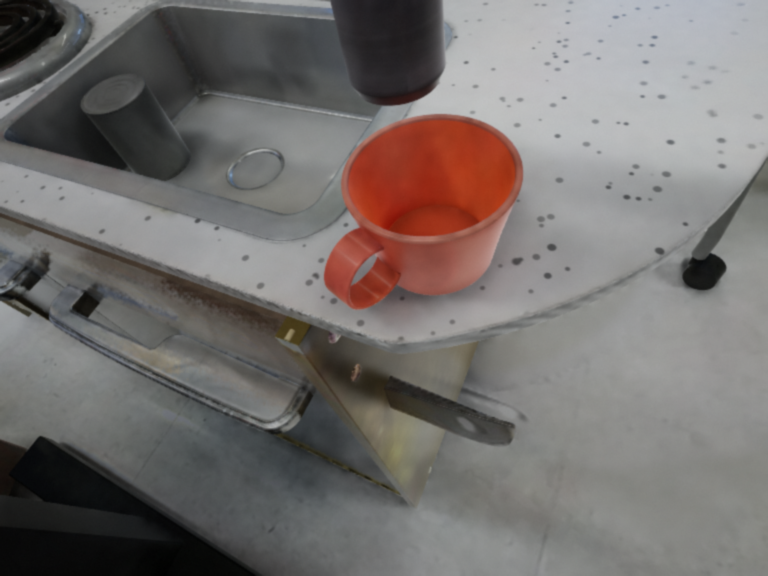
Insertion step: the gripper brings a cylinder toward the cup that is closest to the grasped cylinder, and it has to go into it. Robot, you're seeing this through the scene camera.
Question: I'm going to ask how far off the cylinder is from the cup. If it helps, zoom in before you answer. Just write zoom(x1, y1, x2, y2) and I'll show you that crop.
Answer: zoom(190, 0, 600, 410)
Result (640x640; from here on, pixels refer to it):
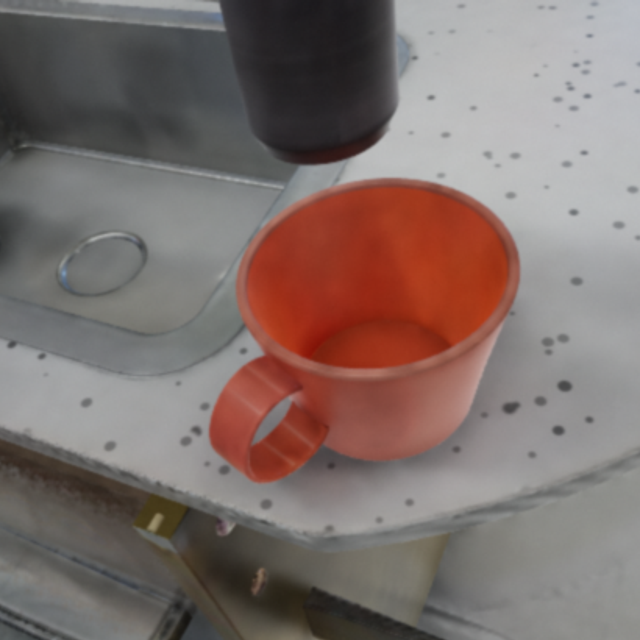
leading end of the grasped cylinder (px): (325, 127)
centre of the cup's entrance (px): (373, 266)
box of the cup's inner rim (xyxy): [246, 182, 508, 367]
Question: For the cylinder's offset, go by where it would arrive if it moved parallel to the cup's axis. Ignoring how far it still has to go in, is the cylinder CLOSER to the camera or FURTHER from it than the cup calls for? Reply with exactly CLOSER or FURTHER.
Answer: FURTHER
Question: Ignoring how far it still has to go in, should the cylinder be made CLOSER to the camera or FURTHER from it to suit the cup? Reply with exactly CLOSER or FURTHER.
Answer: CLOSER
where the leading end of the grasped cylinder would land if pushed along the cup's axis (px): (339, 239)
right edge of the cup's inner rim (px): (506, 249)
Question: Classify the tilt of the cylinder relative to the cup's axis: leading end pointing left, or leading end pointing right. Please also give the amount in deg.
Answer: right, 1°
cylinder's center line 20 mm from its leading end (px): (308, 8)
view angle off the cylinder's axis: 61°
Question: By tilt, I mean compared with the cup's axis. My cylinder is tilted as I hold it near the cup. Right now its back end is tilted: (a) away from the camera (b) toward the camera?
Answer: a
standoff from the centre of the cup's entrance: 26 mm
